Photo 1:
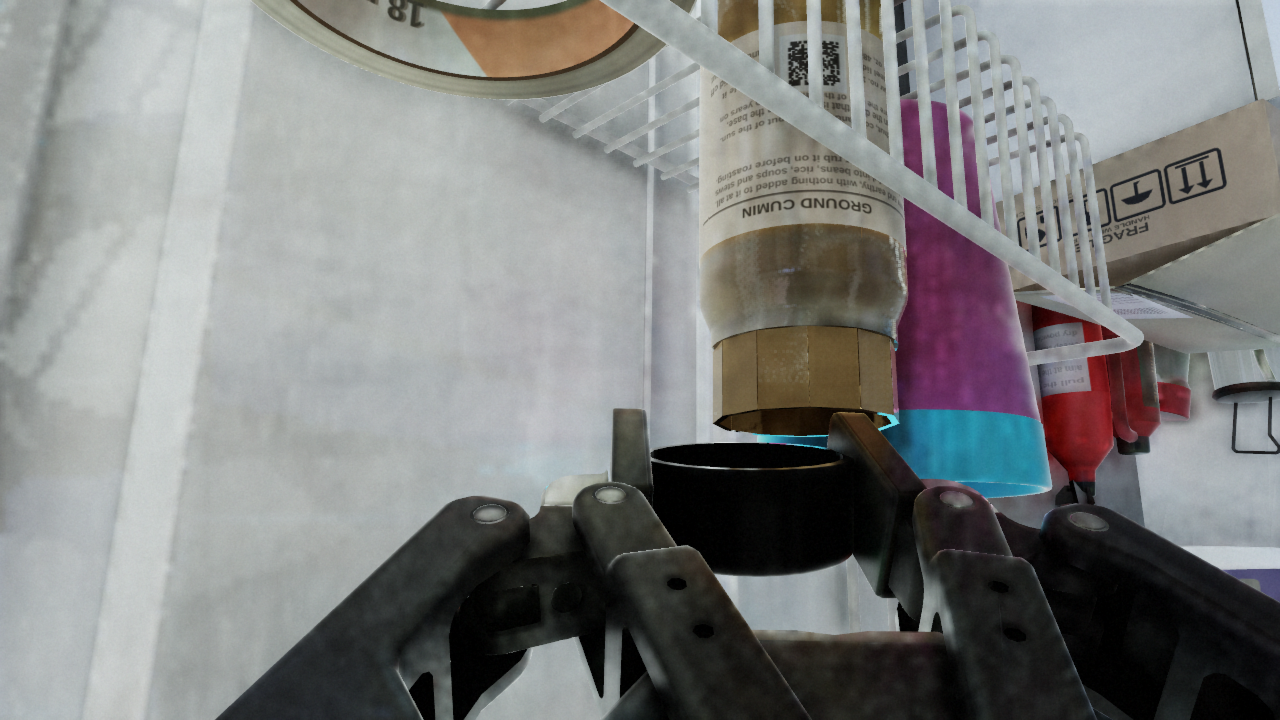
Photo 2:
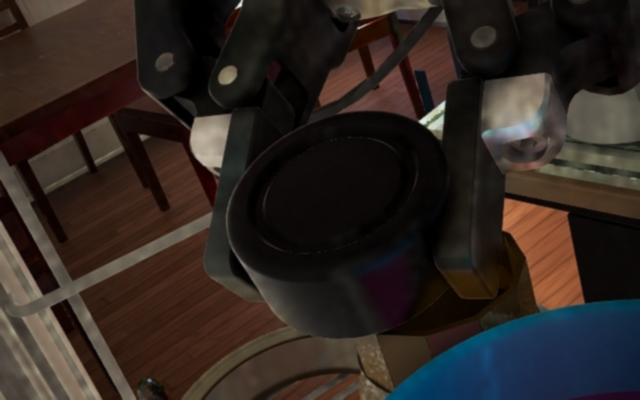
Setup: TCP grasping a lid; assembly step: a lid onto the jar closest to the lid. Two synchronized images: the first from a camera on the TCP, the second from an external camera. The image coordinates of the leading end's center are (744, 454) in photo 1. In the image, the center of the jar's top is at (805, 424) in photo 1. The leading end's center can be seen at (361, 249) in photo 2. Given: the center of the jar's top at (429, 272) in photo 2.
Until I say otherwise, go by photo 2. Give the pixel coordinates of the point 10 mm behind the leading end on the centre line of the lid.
(346, 216)

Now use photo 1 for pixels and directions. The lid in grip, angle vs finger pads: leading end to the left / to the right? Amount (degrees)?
2° left

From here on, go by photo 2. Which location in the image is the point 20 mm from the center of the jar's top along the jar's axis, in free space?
(404, 188)

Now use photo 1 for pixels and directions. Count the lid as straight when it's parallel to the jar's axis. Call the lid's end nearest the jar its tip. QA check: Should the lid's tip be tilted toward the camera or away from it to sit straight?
The tip should be tilted 14° away from the camera.

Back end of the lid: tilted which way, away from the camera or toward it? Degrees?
Away from the camera, 14°

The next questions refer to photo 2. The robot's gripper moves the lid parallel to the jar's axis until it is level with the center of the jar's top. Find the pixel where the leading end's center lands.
(370, 275)

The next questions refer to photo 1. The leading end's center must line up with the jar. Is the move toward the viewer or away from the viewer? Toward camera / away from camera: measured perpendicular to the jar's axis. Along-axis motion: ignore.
away

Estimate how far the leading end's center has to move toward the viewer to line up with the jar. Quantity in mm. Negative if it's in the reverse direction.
-3

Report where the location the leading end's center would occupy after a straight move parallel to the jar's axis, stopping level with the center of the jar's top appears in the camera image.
(744, 422)

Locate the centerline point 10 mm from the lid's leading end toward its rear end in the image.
(744, 502)

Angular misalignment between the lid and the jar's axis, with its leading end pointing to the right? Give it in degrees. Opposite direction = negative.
+1

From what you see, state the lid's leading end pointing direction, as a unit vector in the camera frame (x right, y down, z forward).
[-0.01, -1.00, -0.01]

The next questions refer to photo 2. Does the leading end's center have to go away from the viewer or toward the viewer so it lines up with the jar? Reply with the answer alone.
toward

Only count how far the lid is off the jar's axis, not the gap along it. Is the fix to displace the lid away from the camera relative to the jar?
No

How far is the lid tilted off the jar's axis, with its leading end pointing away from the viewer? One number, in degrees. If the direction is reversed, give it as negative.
+14

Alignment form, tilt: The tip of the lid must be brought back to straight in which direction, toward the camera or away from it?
The tip must be brought back 14° toward the camera.

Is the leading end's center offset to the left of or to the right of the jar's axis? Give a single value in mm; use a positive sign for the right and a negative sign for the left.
-12
